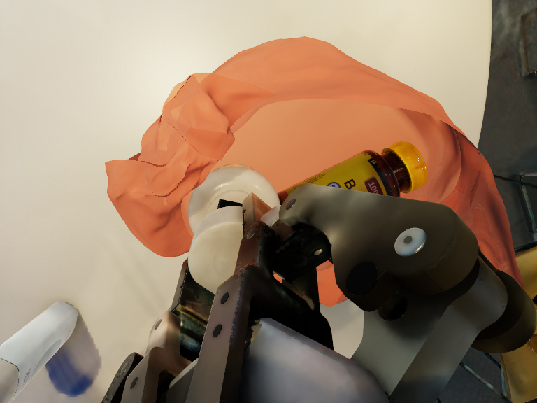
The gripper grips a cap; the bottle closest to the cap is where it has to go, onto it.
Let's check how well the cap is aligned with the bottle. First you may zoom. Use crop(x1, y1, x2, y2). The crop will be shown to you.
crop(160, 170, 300, 310)
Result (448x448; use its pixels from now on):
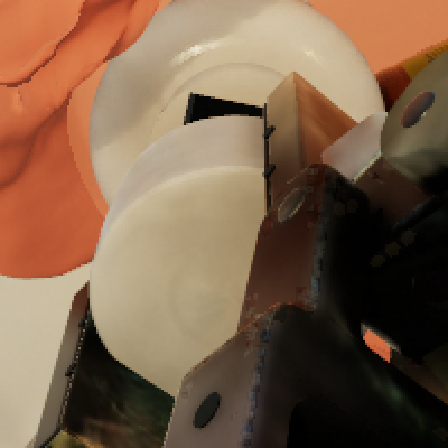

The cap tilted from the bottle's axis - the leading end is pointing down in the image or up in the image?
up

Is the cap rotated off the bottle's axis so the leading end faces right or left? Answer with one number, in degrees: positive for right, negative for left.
0.5

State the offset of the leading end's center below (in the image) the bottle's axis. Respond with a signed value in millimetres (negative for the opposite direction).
7.2

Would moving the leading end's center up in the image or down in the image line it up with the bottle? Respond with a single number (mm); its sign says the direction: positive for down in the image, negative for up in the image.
-7.2

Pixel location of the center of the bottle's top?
(239, 166)

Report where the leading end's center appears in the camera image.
(236, 229)

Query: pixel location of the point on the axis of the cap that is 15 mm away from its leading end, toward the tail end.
(235, 281)

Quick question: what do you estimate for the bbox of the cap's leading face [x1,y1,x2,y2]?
[111, 115, 359, 332]

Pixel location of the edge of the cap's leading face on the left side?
(111, 232)

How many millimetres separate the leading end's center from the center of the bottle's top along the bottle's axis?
Hard to tell when looking along the axis: about 6 to 24 mm. A look from the side would help.

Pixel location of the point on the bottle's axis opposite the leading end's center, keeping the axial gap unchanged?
(239, 183)

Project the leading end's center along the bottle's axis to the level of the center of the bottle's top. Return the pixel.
(237, 208)

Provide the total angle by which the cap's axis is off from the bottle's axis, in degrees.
13.5°
